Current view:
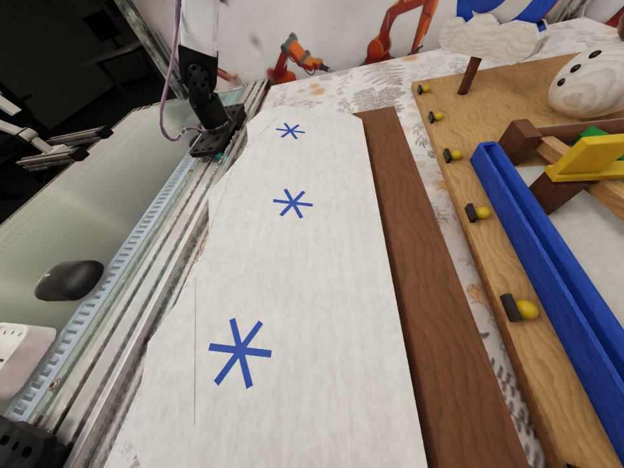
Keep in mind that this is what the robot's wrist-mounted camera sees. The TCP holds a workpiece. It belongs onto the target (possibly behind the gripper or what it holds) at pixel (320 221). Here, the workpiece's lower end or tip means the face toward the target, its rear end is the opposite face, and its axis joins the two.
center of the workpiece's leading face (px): [293, 207]
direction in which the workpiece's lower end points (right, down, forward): [-0.07, 0.56, 0.82]
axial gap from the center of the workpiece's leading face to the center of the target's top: 22.7 mm
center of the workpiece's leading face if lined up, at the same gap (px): [316, 204]
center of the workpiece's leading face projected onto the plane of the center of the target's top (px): [300, 223]
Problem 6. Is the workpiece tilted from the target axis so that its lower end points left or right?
left
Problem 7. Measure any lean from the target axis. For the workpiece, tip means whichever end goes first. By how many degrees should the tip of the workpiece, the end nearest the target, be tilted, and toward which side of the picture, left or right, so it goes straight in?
16.8° to the right
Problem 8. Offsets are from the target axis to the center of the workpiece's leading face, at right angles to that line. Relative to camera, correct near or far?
Near
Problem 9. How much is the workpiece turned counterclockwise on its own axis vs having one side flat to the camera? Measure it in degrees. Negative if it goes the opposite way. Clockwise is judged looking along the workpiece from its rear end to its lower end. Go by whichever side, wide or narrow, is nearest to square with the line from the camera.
-0.8
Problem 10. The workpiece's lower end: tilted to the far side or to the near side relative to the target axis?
far side
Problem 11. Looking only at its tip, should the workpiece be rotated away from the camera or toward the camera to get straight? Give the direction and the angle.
Toward the camera, 4.7°
